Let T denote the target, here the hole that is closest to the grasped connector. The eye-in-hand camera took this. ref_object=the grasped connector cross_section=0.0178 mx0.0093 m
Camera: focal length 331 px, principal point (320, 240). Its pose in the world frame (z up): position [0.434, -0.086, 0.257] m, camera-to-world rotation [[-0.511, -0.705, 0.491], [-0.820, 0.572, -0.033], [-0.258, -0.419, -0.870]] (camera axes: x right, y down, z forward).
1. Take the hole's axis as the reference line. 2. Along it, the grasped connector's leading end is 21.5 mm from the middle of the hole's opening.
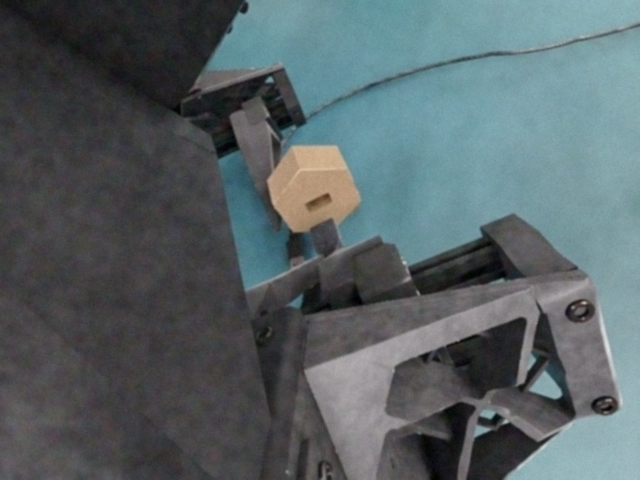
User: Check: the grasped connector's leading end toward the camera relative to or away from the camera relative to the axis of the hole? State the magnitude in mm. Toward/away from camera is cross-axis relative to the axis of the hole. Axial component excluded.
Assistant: away, 2 mm

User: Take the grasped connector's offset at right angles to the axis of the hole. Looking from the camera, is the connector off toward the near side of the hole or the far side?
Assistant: Far side

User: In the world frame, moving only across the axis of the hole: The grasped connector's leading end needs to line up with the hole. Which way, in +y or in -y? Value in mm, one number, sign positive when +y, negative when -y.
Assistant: -3

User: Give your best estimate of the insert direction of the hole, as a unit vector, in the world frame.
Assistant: [0.95, -0.24, -0.22]

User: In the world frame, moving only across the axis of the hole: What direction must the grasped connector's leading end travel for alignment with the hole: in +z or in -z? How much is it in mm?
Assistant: +z, 1 mm

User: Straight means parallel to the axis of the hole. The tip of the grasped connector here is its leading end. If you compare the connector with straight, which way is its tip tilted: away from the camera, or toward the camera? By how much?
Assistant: Away from the camera, 8.5 degrees

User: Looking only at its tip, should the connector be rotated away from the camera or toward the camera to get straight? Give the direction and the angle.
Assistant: Toward the camera, 8.5°

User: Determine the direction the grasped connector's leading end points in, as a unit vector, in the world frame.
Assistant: [0.90, -0.23, -0.36]

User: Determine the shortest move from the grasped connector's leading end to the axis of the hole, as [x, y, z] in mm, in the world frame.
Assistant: [-0.4, -3.0, 1.3]

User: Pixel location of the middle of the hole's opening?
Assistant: (318, 202)

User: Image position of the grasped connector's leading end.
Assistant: (323, 227)

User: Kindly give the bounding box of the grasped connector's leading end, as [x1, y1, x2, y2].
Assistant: [308, 216, 337, 237]

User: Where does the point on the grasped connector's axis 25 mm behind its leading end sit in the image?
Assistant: (330, 251)

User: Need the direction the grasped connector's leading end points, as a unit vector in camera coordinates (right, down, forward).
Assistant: [-0.18, -0.62, 0.76]

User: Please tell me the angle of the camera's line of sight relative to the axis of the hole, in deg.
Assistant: 42.6°

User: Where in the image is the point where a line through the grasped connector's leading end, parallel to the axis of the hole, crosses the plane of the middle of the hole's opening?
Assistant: (315, 205)

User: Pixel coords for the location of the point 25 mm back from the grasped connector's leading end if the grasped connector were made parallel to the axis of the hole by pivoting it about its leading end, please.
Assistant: (333, 255)

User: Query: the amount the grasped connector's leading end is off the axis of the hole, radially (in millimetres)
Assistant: 3 mm
